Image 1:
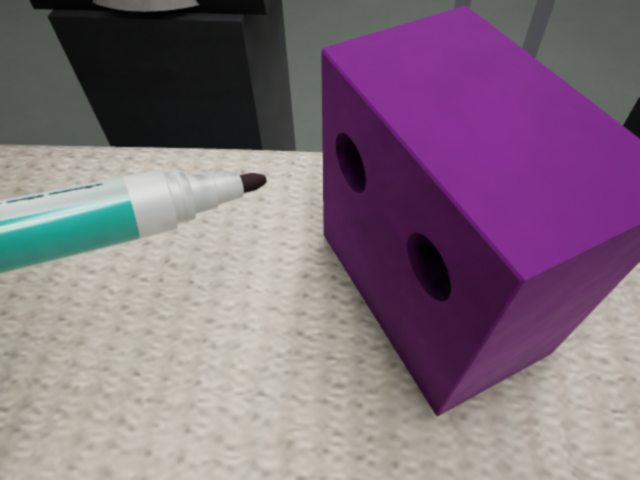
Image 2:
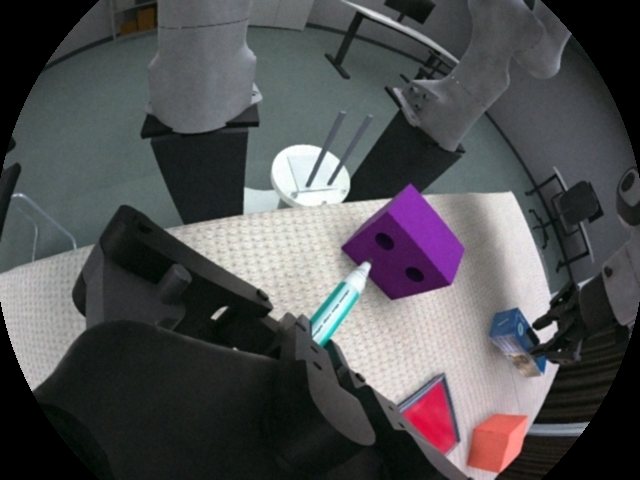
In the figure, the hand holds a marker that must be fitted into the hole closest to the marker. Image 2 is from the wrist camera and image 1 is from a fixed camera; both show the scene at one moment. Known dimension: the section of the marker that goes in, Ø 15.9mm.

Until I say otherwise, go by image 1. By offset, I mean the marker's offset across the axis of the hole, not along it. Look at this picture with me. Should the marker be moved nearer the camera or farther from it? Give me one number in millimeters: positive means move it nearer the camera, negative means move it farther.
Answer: -2.8 mm
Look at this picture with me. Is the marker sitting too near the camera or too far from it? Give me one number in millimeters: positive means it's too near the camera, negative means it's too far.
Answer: +2.8 mm
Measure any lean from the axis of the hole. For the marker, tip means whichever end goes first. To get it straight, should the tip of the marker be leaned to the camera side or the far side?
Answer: Lean it 8° to the camera side.
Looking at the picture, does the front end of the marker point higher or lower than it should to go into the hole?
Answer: lower
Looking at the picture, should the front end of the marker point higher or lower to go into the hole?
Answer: higher
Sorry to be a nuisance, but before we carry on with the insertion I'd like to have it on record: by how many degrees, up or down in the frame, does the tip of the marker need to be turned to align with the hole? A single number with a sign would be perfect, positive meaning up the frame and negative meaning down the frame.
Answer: +7°
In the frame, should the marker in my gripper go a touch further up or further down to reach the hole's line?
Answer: down
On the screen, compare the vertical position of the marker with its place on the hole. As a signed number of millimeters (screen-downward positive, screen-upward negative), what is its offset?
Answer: -4.1 mm
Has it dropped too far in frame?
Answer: No
